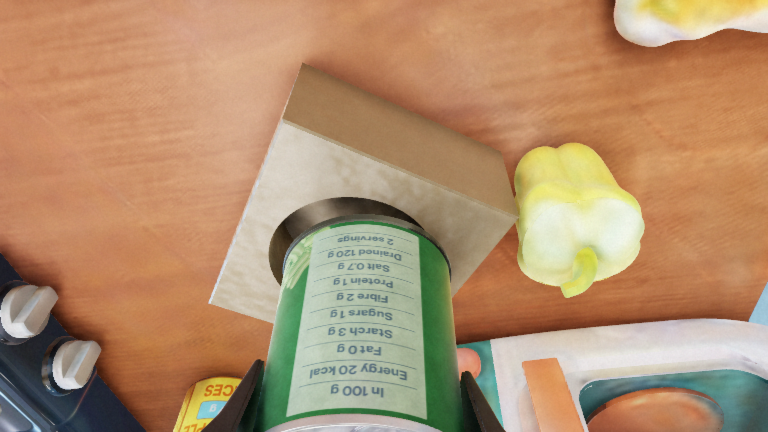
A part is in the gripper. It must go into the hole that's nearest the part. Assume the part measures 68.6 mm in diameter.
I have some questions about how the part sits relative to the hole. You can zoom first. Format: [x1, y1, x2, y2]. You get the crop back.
[220, 62, 590, 432]
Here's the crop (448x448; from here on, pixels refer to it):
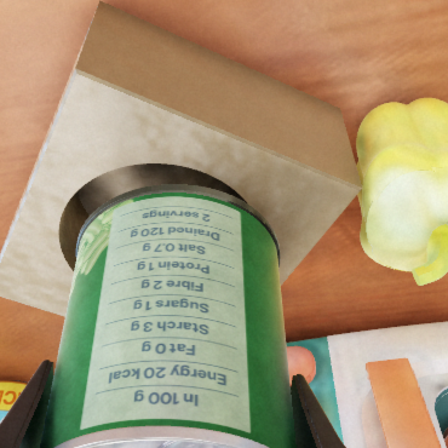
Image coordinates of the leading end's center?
(178, 256)
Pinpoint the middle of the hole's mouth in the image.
(160, 244)
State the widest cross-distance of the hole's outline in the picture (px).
203 px
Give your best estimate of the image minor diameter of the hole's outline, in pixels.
146 px
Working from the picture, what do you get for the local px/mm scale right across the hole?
2.9
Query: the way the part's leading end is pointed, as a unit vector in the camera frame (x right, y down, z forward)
[0.01, -0.69, 0.72]
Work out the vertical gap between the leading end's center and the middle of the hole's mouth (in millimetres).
5.3 mm
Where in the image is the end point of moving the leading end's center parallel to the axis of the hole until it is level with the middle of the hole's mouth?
(179, 245)
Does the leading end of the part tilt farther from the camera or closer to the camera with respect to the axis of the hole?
closer
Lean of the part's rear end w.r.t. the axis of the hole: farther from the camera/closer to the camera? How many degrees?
farther, 5°
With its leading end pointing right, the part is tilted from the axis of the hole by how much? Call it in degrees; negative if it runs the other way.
-1
